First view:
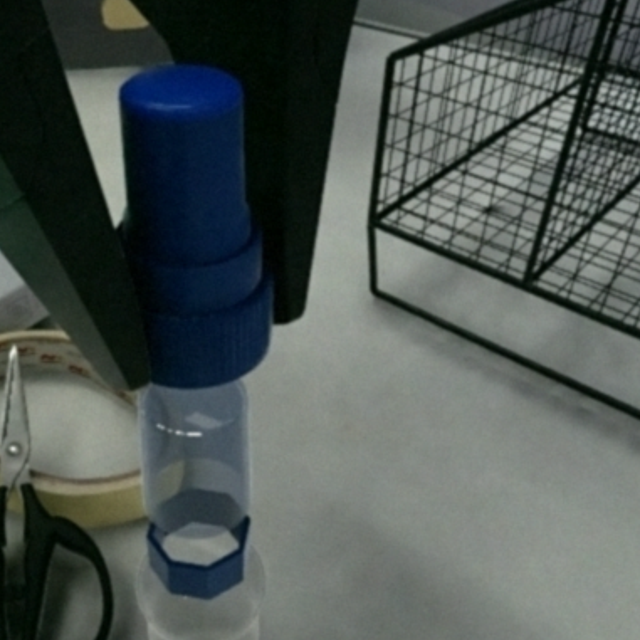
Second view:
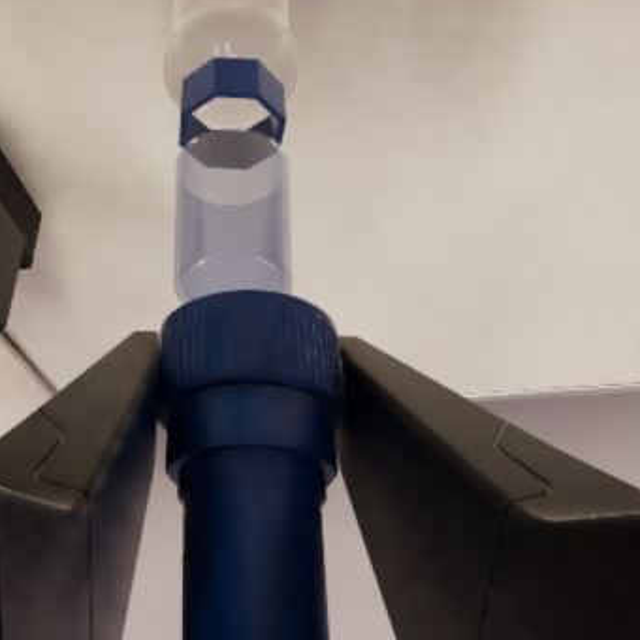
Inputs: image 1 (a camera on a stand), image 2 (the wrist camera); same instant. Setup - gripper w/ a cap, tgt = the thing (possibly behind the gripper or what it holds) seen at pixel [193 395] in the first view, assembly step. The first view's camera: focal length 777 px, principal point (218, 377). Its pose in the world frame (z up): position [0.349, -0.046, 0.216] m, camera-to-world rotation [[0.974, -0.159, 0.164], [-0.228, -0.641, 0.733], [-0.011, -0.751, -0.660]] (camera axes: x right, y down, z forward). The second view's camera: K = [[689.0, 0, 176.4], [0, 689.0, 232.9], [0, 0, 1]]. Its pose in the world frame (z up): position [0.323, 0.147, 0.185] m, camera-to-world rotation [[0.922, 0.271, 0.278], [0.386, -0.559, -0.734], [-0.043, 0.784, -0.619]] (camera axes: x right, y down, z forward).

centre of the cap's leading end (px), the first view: (192, 338)
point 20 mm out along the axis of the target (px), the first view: (189, 307)
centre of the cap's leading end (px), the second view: (247, 338)
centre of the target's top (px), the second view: (232, 290)
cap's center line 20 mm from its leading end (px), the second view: (250, 462)
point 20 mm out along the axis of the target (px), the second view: (233, 400)
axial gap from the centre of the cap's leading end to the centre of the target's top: 11 mm
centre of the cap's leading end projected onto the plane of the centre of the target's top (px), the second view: (245, 282)
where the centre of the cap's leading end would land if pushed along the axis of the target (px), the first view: (194, 383)

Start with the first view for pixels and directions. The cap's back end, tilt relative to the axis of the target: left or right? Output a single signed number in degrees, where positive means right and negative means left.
-0.3

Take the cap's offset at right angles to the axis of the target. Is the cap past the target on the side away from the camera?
Yes

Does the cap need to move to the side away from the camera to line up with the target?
No

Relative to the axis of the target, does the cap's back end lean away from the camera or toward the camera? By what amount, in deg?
0.7 deg away

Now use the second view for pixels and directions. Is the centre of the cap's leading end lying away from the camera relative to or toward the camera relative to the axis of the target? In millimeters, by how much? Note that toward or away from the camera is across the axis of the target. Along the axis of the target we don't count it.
2 mm toward

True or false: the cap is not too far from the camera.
True

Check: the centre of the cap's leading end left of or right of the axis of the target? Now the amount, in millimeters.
2 mm right

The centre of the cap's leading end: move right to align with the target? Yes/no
no
